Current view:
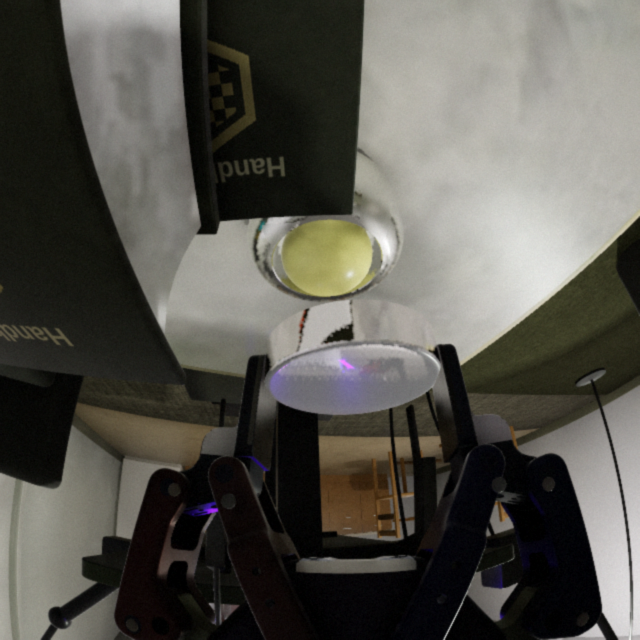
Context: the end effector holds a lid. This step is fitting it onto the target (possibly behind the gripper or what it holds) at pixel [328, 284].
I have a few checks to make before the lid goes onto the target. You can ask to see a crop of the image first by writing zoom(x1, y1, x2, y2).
zoom(210, 190, 490, 470)
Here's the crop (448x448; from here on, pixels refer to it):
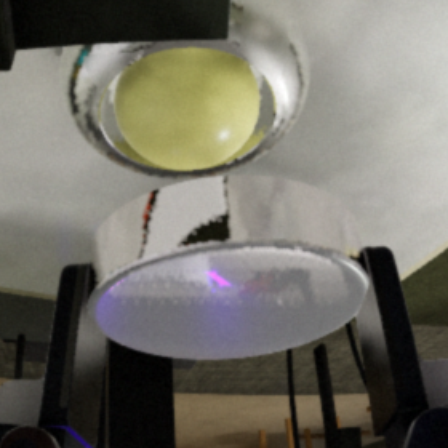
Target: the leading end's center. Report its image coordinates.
(225, 258)
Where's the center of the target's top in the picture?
(190, 150)
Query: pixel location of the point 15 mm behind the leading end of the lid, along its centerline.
(230, 317)
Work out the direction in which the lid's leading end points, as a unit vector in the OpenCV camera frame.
[-0.03, -0.82, 0.57]
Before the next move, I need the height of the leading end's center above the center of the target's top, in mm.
32 mm
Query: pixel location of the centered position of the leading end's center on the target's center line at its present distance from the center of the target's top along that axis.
(197, 255)
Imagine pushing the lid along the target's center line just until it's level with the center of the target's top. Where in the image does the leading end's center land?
(214, 153)
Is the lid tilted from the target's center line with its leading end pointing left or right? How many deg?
Right, 1 deg
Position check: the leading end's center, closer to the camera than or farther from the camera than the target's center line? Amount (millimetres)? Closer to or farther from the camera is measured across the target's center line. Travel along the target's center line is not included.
Farther, 2 mm
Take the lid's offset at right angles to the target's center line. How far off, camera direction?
2 mm too far from the camera.
